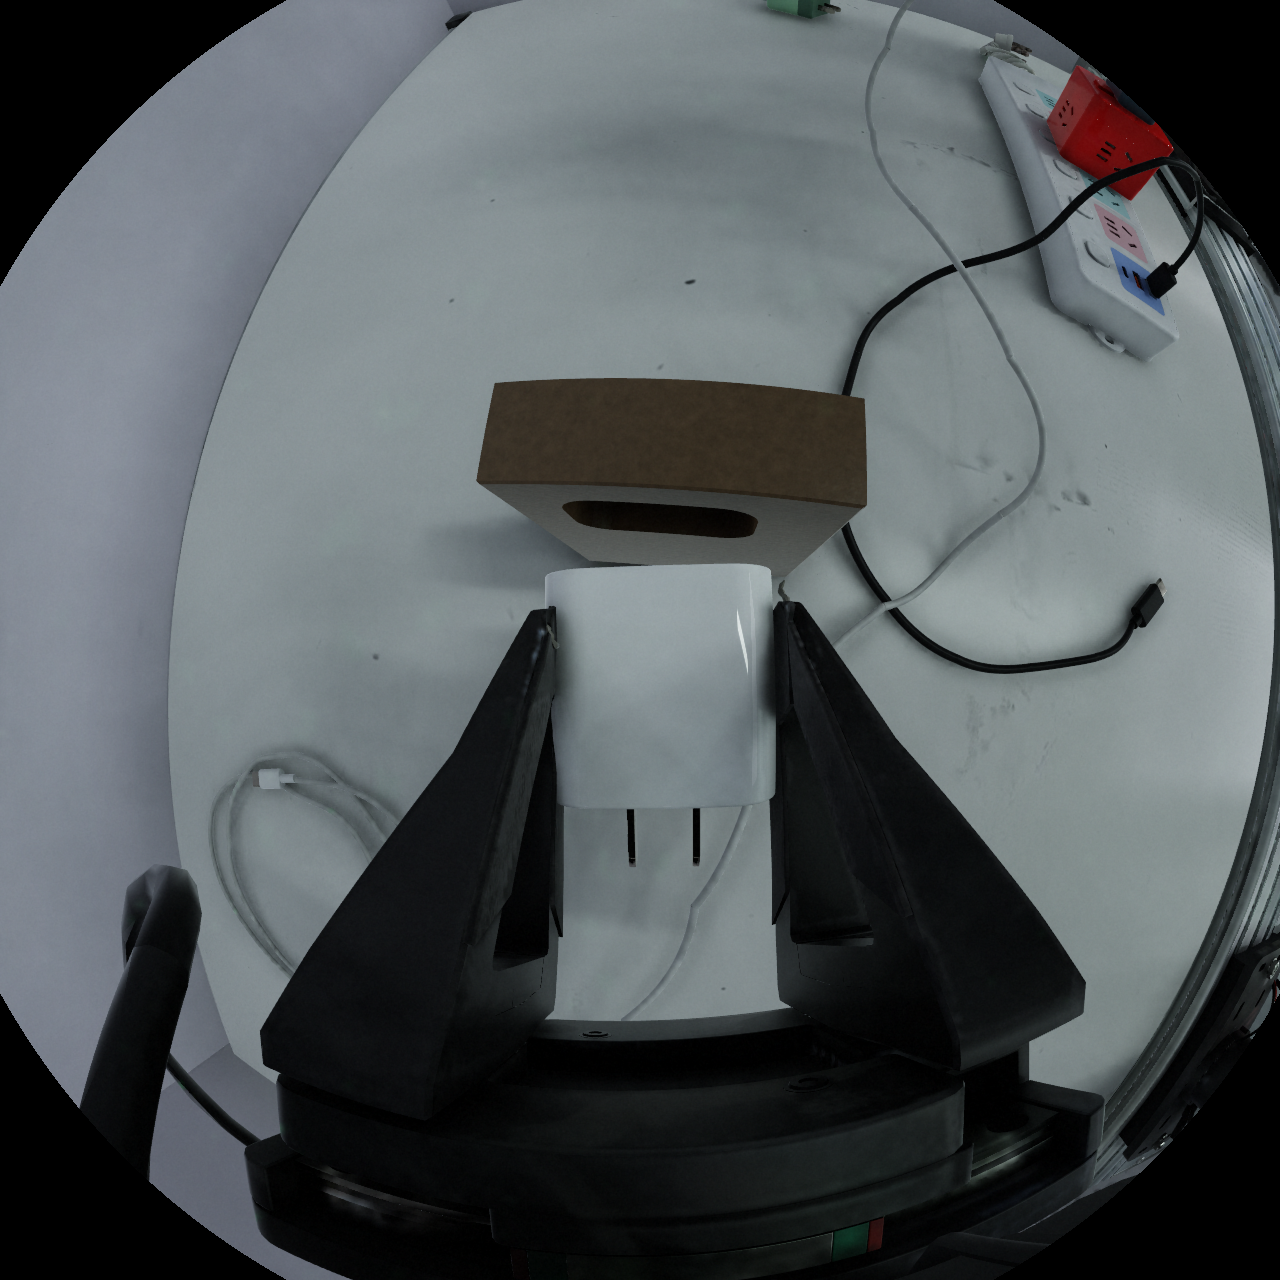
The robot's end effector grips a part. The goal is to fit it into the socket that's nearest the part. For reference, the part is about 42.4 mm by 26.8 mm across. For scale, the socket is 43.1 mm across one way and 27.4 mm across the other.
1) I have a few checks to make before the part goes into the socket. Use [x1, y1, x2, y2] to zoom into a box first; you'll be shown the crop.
[270, 370, 860, 960]
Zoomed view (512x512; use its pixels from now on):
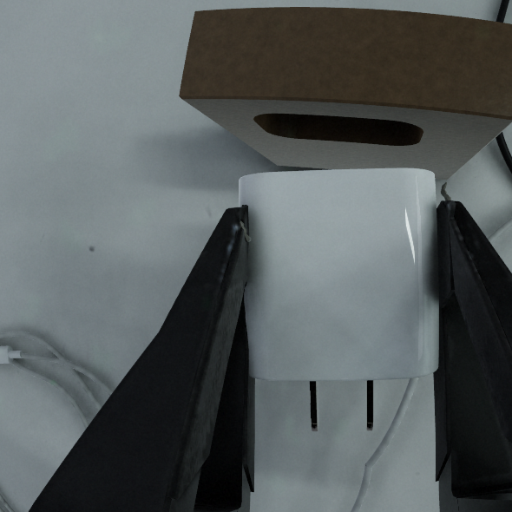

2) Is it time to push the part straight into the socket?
Not yet. Swing the part's tail end 6.9° left and 2.6° to the far side, pivoting on its leading end. Twist it 4.3° counterclockwise, as seen from its tail end. Shift the part 0.6 mm left and 13.6 mm to the far side. Then guide it straight in.

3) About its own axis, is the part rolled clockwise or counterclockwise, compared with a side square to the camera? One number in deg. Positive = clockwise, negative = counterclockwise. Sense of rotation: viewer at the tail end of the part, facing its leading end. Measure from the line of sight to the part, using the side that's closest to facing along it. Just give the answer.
-1.0

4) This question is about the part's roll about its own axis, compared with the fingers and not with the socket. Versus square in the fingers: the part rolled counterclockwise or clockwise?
counterclockwise
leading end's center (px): (337, 180)
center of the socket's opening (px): (339, 130)
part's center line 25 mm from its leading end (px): (339, 291)
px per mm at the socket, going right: 3.8
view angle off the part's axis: 80.4°
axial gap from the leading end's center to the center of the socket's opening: 14.9 mm
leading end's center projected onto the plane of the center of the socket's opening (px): (342, 117)
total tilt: 7.4°
